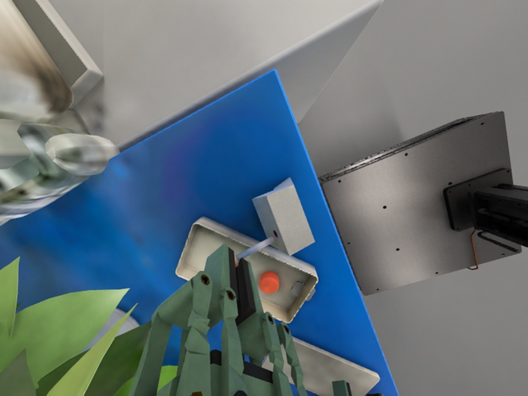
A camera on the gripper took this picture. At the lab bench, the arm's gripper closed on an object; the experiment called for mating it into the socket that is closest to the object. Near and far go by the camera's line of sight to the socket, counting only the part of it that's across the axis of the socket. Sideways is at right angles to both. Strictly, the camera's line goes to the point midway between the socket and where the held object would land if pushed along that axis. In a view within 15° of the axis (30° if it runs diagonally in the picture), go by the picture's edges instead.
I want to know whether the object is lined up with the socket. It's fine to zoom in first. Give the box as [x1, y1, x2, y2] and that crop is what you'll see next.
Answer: [200, 200, 300, 300]
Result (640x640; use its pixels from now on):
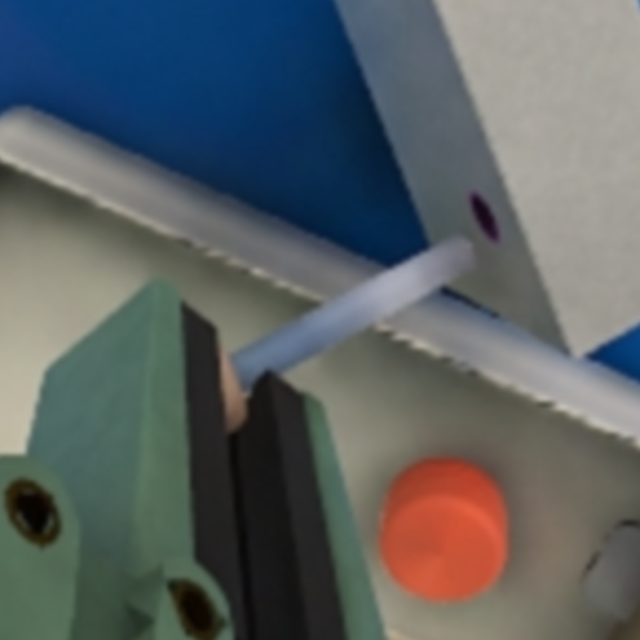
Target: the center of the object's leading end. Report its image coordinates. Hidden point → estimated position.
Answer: (469, 249)
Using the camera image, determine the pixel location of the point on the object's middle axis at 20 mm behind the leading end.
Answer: (358, 307)
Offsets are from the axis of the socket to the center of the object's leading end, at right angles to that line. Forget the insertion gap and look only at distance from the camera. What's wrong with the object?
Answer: Too far from the camera.
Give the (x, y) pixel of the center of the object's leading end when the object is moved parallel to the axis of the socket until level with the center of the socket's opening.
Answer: (479, 244)
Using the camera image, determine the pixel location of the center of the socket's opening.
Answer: (484, 217)
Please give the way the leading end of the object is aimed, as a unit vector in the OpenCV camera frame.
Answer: [0.88, -0.37, 0.31]
